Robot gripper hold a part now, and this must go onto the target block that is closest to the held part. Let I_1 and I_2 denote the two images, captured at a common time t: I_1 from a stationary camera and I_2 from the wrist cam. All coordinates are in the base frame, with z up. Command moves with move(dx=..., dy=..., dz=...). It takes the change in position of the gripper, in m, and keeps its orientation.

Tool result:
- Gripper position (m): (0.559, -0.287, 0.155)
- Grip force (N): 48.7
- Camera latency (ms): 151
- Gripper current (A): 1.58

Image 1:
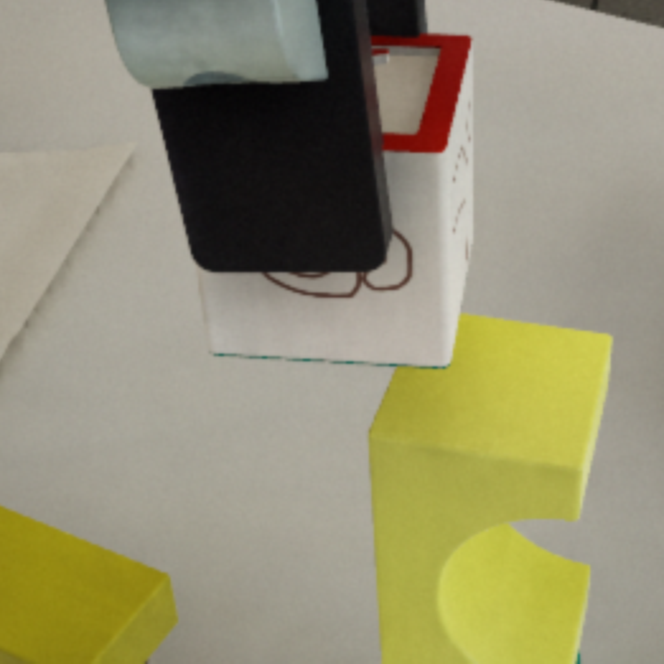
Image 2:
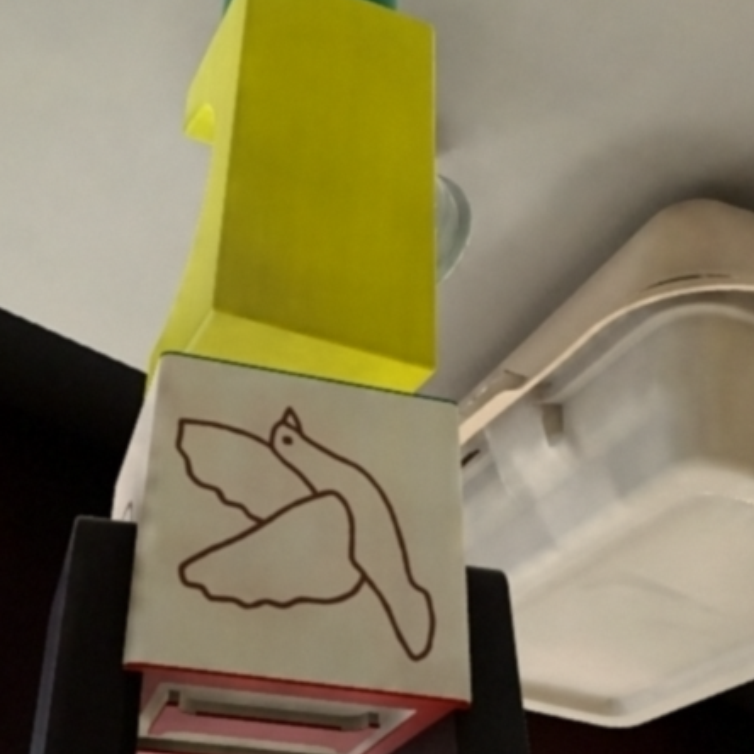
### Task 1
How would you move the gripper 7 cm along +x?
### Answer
move(dx=0.070, dy=0.000, dz=0.000)
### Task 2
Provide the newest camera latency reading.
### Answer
151 ms
